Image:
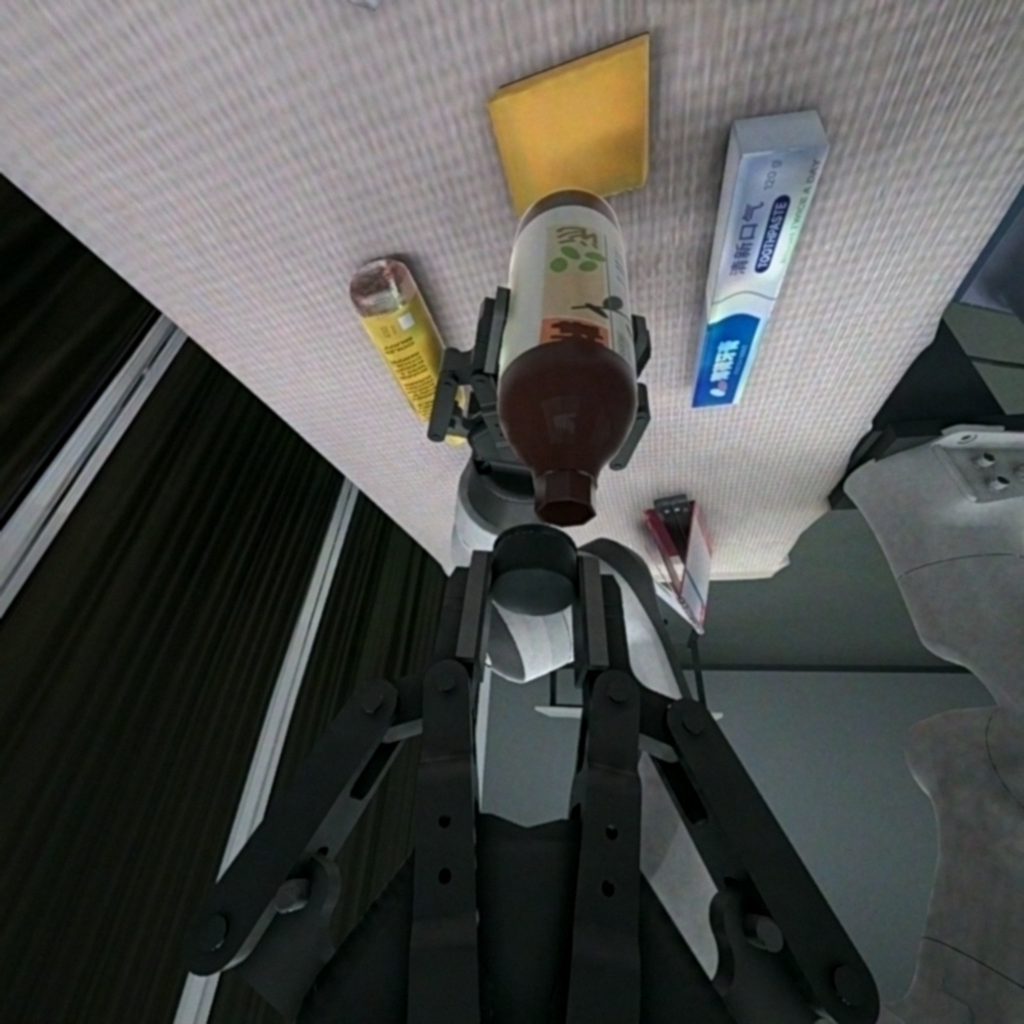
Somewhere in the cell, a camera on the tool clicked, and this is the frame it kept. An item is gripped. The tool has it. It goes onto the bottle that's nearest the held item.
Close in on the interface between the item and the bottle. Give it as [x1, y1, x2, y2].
[430, 420, 630, 620]
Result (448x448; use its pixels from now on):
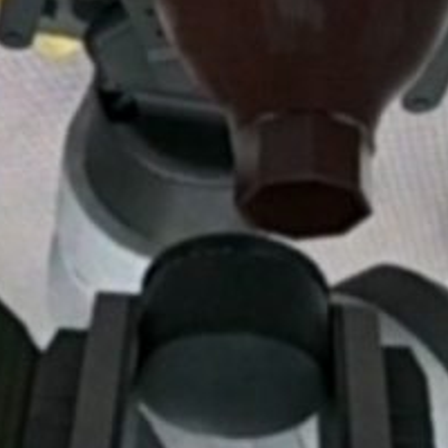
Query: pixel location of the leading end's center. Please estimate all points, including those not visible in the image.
[234, 295]
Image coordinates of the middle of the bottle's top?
[303, 210]
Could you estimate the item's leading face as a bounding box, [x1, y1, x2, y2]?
[141, 231, 330, 351]
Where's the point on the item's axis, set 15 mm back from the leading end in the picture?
[231, 376]
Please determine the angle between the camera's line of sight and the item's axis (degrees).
51 deg
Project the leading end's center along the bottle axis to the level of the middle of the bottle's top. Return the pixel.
[237, 189]
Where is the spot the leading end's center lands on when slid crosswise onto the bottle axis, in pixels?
[304, 313]
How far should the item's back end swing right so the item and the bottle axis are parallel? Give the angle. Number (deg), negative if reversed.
0
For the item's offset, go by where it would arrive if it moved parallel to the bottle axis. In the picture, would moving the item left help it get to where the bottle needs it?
No
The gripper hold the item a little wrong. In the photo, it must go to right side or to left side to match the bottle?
Right side
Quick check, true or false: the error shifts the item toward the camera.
True
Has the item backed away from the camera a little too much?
No
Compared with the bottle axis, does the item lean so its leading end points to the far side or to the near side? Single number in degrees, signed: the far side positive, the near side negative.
15
